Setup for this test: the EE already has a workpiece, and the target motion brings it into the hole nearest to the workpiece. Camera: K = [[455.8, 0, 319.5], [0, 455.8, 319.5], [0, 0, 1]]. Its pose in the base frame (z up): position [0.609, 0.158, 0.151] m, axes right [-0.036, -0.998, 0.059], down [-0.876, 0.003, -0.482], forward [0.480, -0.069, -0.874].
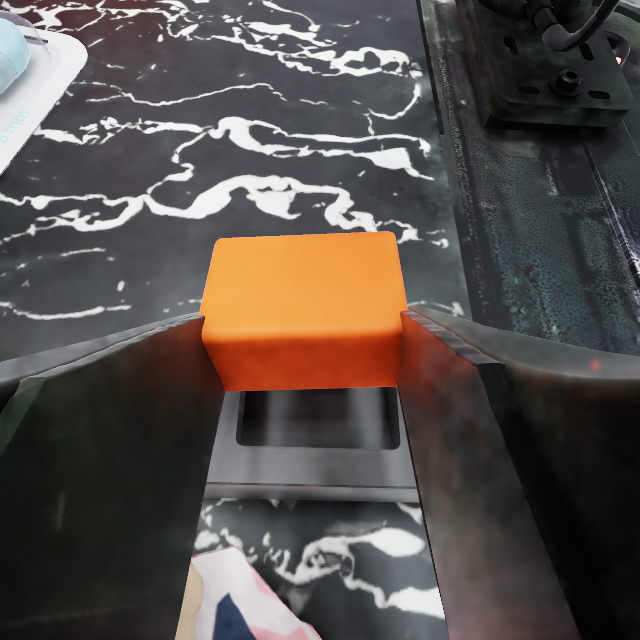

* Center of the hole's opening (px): (319, 390)
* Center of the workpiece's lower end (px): (309, 339)
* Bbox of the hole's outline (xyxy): [234, 336, 401, 449]
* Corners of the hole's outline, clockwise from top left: (245, 336), (393, 341), (401, 449), (234, 445)
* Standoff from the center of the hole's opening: 20 mm
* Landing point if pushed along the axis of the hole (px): (306, 369)
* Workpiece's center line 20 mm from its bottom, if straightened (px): (313, 298)
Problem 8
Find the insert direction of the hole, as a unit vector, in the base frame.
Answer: [0.00, 0.00, -1.00]
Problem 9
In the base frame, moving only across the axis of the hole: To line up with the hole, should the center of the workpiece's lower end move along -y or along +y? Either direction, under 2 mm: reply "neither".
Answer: -y
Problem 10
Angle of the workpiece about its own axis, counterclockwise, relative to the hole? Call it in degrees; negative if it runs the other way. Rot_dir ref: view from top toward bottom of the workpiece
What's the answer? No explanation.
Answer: 1
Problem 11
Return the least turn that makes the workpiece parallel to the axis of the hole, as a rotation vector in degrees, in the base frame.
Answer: [6, -12, 0]
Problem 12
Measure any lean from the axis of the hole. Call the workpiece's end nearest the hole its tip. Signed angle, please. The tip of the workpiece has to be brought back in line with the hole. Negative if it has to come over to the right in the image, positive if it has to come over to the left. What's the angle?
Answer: 7°
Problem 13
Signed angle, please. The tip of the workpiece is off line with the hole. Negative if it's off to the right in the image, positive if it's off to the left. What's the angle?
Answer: -7°
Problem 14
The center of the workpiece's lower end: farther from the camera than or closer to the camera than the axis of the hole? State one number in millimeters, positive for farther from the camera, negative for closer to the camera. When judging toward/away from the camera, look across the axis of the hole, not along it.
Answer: 6
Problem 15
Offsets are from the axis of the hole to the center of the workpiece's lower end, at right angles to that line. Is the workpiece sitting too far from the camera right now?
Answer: Yes
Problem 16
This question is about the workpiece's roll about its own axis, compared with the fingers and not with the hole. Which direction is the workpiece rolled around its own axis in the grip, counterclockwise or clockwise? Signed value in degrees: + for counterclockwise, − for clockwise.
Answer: 0
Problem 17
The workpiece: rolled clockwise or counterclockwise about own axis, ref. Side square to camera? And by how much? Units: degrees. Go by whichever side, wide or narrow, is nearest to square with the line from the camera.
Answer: Clockwise, 6 degrees
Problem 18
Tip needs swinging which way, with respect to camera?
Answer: Away from the camera.
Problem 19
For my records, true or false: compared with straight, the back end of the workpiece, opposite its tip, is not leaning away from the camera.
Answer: False
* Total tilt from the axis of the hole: 13 degrees
